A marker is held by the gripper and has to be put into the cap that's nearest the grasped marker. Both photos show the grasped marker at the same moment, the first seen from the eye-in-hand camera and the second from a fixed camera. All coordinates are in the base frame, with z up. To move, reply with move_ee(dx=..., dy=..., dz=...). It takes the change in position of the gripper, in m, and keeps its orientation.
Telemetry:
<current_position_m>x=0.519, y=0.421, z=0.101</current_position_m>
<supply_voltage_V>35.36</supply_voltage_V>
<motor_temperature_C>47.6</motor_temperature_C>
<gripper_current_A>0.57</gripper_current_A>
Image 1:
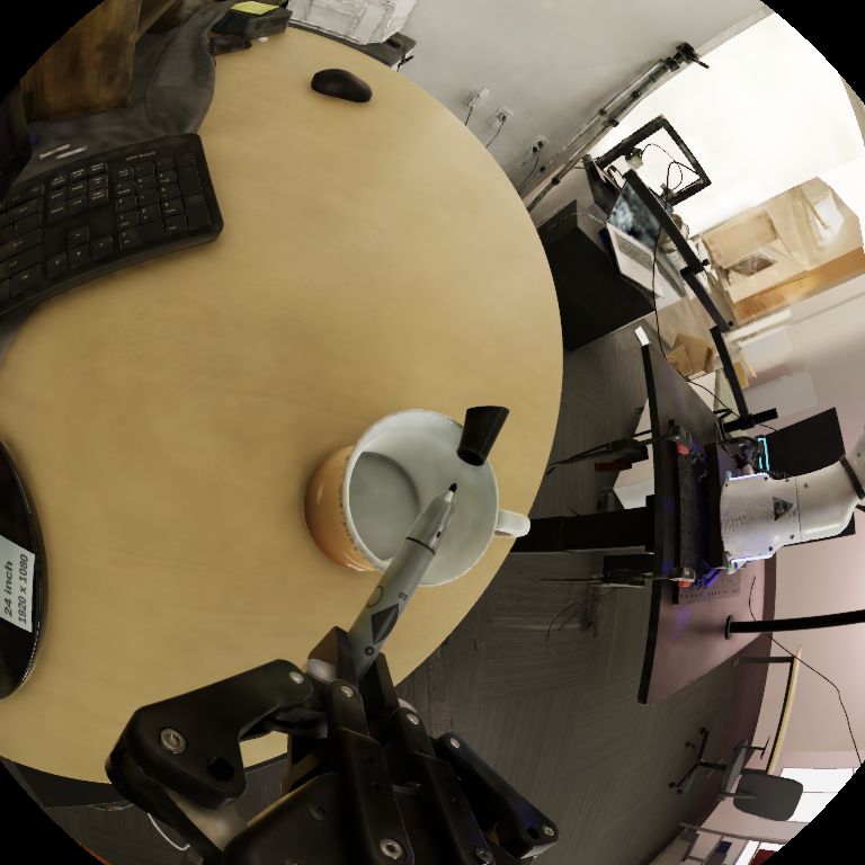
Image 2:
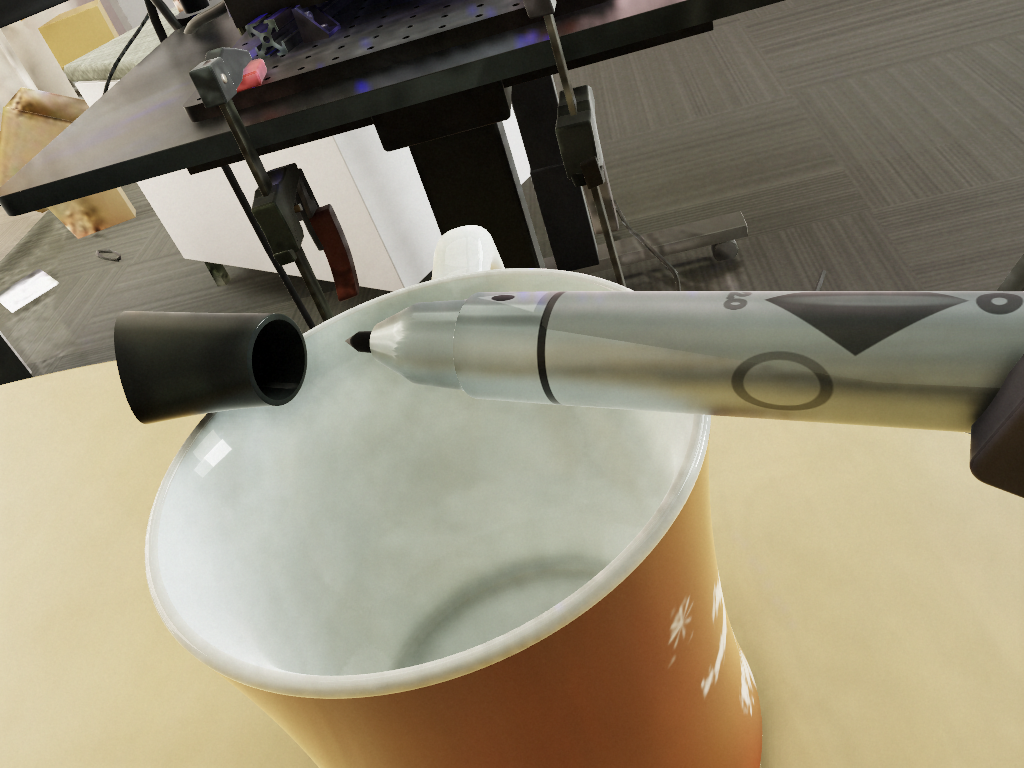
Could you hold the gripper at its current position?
move_ee(dx=0.000, dy=0.000, dz=0.000)
